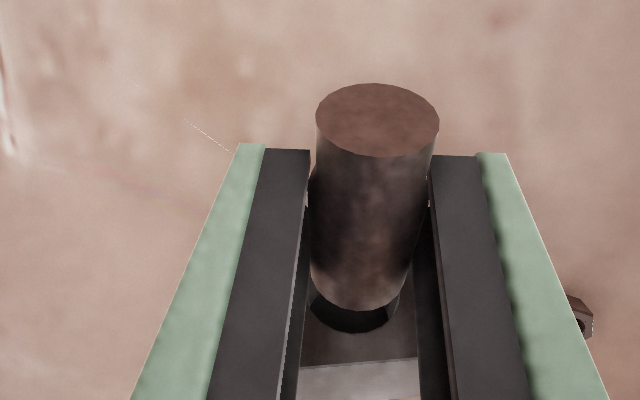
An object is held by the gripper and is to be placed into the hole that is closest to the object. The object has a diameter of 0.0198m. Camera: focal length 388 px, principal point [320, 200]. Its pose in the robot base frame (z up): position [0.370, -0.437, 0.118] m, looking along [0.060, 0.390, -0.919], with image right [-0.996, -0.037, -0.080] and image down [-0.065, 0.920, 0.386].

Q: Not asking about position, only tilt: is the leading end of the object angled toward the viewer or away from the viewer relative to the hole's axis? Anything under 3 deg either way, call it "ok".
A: ok

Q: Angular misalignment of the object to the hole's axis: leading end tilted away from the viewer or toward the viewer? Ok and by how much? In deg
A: 1 deg toward

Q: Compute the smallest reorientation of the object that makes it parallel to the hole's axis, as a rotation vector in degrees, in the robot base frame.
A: [-1, 0, 0]

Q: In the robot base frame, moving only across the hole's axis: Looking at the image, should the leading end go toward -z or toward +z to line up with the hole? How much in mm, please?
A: 2.9 mm -z

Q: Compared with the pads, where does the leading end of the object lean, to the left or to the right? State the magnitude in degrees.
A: 1 deg left

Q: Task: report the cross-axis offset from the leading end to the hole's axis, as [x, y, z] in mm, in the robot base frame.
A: [0.4, -1.4, -2.9]

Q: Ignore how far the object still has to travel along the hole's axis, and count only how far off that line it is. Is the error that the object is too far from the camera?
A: No
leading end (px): [357, 266]
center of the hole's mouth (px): [352, 286]
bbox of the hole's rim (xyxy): [304, 247, 400, 333]
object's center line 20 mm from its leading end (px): [365, 203]
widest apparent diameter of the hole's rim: 97 px
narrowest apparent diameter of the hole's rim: 85 px
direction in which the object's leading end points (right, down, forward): [0.00, 0.67, 0.74]
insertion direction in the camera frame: [0.00, 0.66, 0.75]
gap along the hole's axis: 14.6 mm
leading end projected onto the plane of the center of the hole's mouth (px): [353, 299]
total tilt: 1 deg
